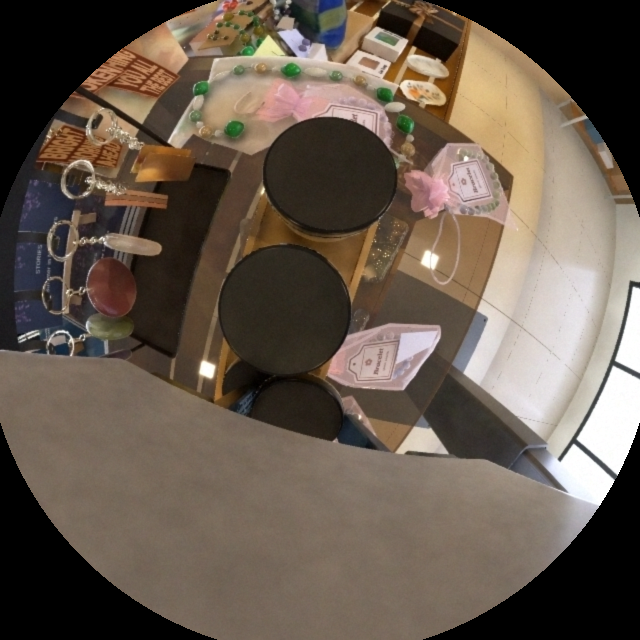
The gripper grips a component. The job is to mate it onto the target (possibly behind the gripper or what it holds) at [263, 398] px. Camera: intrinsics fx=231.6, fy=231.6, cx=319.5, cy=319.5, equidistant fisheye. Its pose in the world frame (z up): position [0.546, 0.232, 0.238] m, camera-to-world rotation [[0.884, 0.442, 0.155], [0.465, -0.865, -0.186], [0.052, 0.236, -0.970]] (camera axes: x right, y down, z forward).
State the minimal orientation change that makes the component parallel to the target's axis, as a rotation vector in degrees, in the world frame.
[0, 4, 0]
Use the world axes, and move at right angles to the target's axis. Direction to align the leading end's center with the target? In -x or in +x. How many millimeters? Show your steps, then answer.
Move right ≈ -26.5 mm, along [0.96, 0.27, 0.00]
Move away from the camera ≈ -3.8 mm, along [0.27, -0.96, 0.00]
x: -26.5 × 0.96 + -3.8 × 0.27 = -26.5 mm
Final answer: -x, 26.5 mm
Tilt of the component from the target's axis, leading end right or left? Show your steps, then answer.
Leading end at (297, 412)
10 mm back along its center line: (296, 420)
If it were straight, that would be at (297, 420)
The difference has a component of 1.0 px left
At about 1.45 px/mm, that's 1.0 / 1.45 = 0.7 mm
Its tail end leans asin(0.7 / 10) = 4° that way, so its leading end points right
Final answer: right
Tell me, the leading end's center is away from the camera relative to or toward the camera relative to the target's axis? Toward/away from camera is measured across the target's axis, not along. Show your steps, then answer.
Leading end at (297, 412), target at (263, 398)
Gap along the axis ≈ 4.1 mm
Pushed straight on, it lands at (297, 409)
Its miss has a component of 4.2 px away from the camera
Scale that way ≈ 1.09 px/mm
Offset = 4.2 / 1.09 = 3.9 mm
Final answer: away
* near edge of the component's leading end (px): (306, 372)
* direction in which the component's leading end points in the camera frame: [0.01, -0.20, 0.98]
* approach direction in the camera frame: [-0.05, -0.24, 0.97]
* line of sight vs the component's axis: 35 deg
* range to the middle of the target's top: 17.4 cm
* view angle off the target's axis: 35 deg
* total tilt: 4 deg
